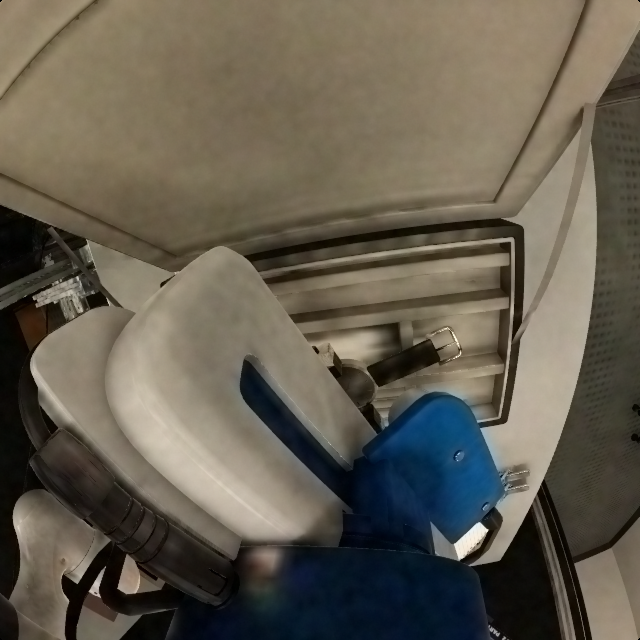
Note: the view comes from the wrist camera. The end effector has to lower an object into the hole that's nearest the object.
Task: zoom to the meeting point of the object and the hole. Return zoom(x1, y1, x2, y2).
zoom(230, 260, 440, 470)
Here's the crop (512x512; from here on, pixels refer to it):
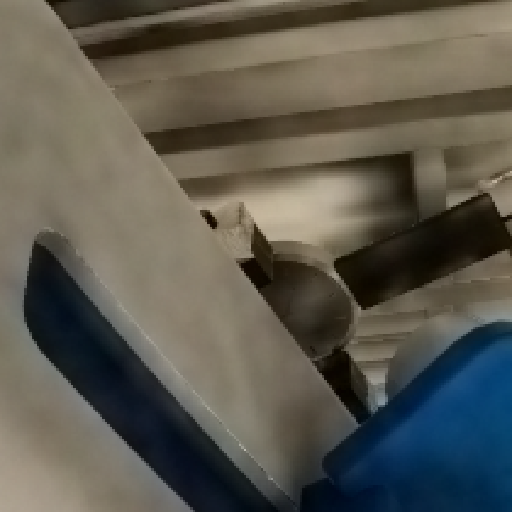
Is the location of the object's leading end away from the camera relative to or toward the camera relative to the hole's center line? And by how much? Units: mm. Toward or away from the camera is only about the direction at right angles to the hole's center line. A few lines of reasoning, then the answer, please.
Leading end at [290, 295], hole at [298, 236]
Gap along the axis ≈ 31.3 mm
Pushed straight in, it lands at [298, 229]
Its miss has a component of 6.5 px toward the camera
Scale that way ≈ 3.0 px/mm
Offset = 6.5 / 3.0 = 2.2 mm
=> 2.2 mm toward
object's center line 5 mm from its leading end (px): [288, 307]
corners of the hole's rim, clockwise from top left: [165, 181], [412, 152], [424, 287], [199, 307]
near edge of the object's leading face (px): [296, 238]
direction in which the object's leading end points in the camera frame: [0.19, -0.43, 0.88]
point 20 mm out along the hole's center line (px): [294, 276]
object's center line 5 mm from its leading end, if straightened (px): [289, 307]
